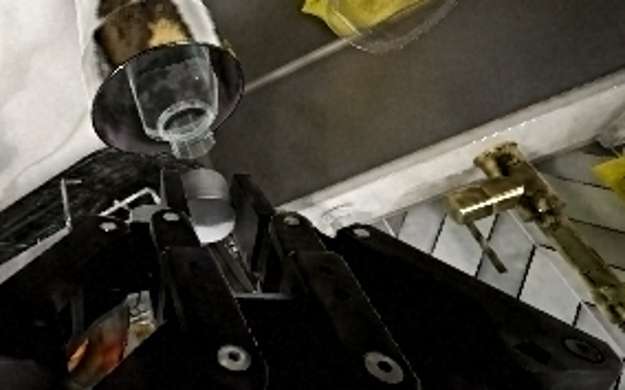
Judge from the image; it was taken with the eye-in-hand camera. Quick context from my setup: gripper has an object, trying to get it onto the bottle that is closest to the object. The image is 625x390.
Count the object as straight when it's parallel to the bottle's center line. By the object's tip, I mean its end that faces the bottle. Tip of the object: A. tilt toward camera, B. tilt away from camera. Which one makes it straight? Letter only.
A
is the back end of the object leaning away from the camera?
no
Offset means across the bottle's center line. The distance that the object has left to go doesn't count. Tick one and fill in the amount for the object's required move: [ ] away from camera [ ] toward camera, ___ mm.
Toward camera, 8.3 mm
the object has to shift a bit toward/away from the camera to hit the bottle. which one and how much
toward, 8.3 mm
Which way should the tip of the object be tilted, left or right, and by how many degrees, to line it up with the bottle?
Left, 5 degrees
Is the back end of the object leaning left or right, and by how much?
Left, 5°
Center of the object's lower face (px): (199, 191)
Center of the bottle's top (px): (194, 146)
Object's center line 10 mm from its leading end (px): (202, 206)
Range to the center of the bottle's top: 17.9 cm
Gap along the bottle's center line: 15.8 mm
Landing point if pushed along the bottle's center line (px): (188, 160)
